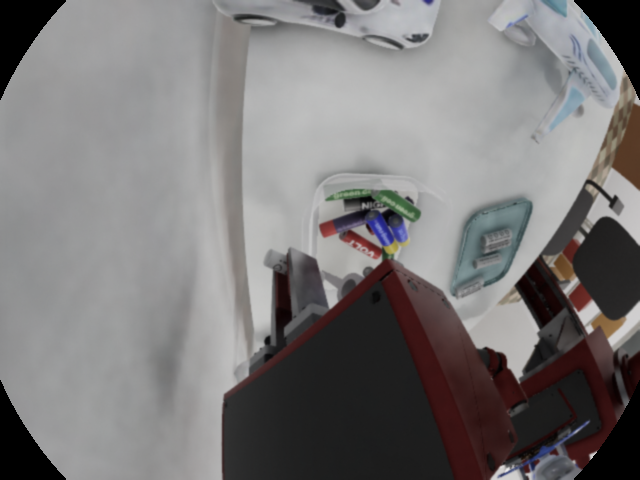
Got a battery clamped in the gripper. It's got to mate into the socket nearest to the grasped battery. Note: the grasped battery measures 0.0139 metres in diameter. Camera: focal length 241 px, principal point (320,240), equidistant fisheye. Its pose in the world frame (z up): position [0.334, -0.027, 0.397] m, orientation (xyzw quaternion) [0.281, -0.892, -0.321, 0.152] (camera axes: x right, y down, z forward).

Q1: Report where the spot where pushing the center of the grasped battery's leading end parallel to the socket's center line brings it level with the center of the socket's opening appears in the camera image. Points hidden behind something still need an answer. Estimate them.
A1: (351,292)

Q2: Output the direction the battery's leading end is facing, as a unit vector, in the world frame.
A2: [-1.00, 0.00, 0.01]

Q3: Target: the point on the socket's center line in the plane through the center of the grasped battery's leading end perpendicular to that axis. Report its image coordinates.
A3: (318,277)

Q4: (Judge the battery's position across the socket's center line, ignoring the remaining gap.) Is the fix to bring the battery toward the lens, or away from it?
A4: Away from the lens, 5.8 mm.

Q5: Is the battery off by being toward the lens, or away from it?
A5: Toward the lens, 5.8 mm.

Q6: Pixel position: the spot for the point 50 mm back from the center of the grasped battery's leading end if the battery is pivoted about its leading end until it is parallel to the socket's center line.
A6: (267,257)

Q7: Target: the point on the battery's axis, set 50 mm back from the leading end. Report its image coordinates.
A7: (267,257)

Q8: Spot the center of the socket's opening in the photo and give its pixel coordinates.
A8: (348,289)

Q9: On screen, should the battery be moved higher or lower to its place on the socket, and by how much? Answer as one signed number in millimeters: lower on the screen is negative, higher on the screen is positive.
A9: +1.6 mm

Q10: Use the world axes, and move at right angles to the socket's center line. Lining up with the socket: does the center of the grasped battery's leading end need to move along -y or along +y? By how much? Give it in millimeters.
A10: +y, 2.7 mm

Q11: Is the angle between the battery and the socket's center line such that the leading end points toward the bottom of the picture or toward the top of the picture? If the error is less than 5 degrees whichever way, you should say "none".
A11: none

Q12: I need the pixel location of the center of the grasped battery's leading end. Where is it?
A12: (321,280)

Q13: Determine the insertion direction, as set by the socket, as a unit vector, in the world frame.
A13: [-1.00, 0.00, 0.00]

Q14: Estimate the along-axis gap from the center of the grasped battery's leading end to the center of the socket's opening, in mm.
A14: 33.7 mm
